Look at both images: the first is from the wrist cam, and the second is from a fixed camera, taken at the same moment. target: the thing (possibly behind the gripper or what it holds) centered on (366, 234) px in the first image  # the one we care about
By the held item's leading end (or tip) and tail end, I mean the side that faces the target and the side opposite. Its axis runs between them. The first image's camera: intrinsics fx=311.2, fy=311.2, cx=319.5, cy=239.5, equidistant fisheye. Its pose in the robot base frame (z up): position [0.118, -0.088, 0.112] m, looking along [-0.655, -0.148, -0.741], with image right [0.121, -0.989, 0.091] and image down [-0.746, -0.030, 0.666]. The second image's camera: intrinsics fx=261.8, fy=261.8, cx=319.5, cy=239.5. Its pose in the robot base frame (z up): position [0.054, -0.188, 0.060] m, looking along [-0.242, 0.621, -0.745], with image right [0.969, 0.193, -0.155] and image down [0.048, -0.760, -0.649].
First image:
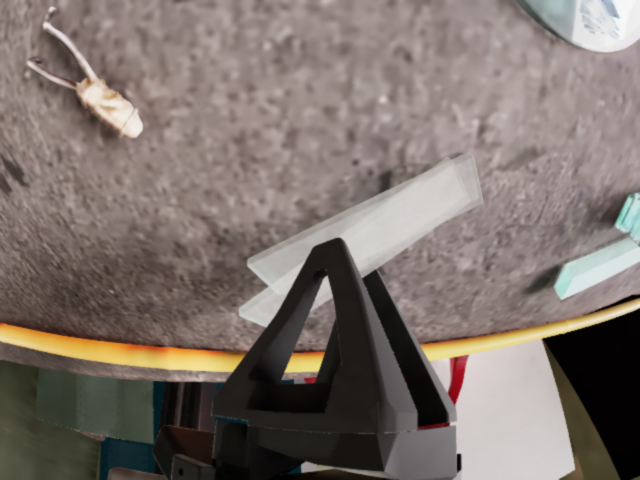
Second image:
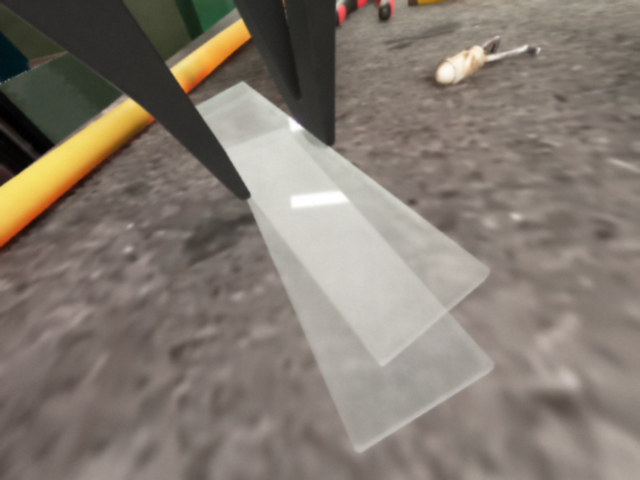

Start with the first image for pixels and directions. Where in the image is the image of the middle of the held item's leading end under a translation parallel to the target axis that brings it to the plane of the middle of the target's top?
[346, 243]
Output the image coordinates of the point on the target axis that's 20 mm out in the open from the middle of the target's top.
[376, 265]
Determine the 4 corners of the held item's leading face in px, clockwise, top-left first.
[237, 308], [447, 155], [465, 196], [276, 325]
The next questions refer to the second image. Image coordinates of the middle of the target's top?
[302, 210]
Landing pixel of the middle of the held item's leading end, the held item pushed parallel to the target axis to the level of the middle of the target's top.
[292, 192]
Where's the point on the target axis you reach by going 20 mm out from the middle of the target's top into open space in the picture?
[287, 153]
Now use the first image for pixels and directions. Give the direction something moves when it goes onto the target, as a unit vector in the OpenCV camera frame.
[-0.09, -0.67, 0.74]
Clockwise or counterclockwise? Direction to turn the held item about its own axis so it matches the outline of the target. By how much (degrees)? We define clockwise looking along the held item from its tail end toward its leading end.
9° clockwise
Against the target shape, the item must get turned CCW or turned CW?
CW
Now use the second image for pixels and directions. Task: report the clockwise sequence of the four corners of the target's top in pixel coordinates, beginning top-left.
[224, 148], [285, 126], [500, 365], [354, 457]
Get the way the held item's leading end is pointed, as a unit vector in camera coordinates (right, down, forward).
[0.19, 0.53, 0.83]
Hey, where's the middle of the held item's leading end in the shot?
[287, 173]
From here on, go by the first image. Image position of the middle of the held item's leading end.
[349, 254]
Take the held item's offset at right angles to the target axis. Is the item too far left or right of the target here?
left
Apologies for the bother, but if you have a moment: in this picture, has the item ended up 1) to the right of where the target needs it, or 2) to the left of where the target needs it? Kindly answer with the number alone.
2
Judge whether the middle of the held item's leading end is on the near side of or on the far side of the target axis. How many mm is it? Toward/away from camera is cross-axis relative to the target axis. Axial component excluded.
1.9 mm to the far side
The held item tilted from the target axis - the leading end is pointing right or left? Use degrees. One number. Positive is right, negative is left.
-8
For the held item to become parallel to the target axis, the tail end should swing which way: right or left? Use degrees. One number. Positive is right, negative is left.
-8
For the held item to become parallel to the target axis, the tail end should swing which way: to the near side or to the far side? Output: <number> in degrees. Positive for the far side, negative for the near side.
-4
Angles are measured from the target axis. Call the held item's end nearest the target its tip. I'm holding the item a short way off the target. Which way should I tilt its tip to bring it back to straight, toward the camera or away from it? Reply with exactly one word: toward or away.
away
